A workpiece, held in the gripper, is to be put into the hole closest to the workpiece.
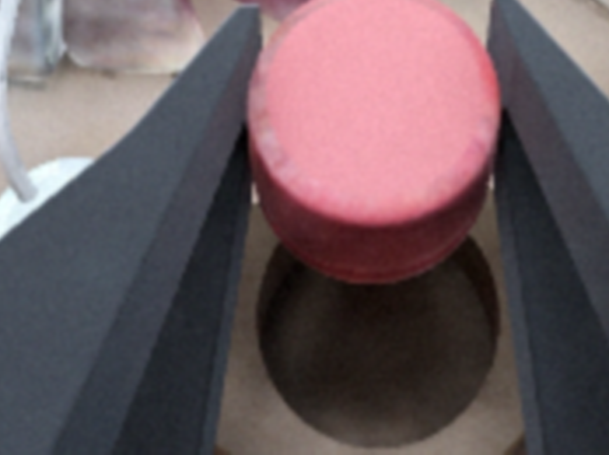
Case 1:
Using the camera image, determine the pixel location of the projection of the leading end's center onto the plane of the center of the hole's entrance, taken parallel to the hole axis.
x=367, y=257
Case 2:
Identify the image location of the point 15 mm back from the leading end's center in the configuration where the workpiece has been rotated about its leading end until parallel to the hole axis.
x=376, y=79
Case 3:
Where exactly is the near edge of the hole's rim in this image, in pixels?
x=371, y=449
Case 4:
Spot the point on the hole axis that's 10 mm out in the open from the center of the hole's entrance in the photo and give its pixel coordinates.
x=381, y=264
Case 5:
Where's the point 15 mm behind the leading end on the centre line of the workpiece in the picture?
x=374, y=97
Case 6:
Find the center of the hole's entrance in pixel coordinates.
x=378, y=302
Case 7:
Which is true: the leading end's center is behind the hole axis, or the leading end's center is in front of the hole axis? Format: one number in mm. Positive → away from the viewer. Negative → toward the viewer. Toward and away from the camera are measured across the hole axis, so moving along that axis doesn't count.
+6.4
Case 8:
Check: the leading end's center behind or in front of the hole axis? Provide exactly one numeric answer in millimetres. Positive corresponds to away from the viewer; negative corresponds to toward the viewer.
+6.4
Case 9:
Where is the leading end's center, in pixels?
x=372, y=153
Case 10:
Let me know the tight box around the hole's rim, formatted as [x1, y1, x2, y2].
[256, 188, 499, 449]
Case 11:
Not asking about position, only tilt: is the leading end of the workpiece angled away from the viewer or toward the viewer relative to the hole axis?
Away
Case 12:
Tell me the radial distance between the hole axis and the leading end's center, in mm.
6.8 mm
